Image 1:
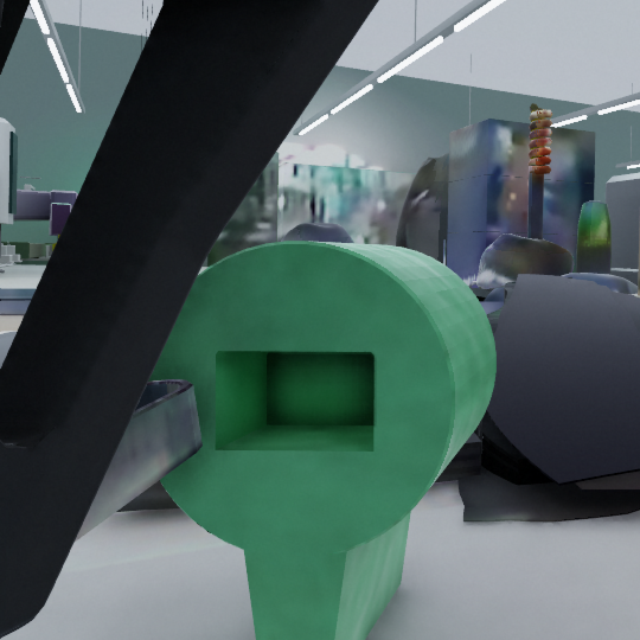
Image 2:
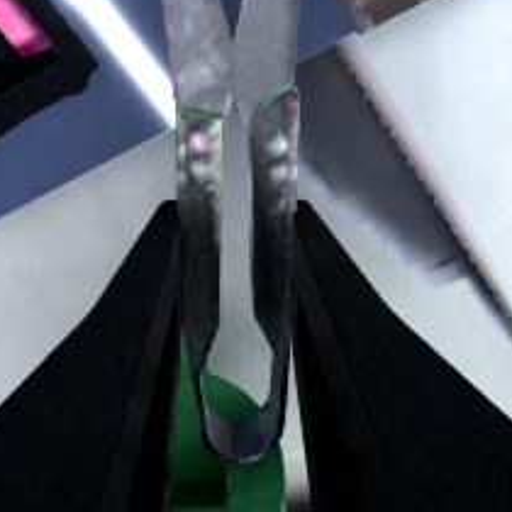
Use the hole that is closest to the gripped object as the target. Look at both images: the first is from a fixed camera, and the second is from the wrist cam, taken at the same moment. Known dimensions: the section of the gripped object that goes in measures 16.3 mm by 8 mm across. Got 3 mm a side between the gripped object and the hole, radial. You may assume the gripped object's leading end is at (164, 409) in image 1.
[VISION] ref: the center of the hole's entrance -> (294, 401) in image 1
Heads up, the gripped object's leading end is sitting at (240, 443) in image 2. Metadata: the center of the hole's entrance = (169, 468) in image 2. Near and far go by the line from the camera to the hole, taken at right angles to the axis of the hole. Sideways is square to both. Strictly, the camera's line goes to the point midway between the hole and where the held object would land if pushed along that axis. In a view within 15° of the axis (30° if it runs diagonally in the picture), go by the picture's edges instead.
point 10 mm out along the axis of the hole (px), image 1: (260, 416)
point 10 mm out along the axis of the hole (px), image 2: (167, 434)
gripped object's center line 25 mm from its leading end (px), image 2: (239, 338)
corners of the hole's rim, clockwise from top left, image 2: (117, 433), (226, 433), (227, 507), (106, 508)
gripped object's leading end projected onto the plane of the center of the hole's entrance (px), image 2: (240, 469)
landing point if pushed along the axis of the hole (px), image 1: (197, 398)
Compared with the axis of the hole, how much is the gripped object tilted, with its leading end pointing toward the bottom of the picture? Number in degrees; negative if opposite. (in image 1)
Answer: -4
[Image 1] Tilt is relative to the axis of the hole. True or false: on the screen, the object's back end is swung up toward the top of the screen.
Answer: False
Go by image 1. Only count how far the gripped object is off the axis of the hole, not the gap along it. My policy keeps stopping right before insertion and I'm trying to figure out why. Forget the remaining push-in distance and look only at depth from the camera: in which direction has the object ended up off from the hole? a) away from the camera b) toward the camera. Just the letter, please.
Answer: a
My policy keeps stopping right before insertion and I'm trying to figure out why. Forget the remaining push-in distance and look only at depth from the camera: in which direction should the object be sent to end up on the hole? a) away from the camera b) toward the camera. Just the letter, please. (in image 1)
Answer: b
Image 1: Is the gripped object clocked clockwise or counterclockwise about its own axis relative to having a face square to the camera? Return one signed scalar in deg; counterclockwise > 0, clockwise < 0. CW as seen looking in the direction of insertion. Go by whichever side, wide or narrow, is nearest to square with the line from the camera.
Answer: -19
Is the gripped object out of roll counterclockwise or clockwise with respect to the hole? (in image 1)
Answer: counterclockwise
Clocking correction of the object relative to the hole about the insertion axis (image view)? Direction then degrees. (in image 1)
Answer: CW 6 deg
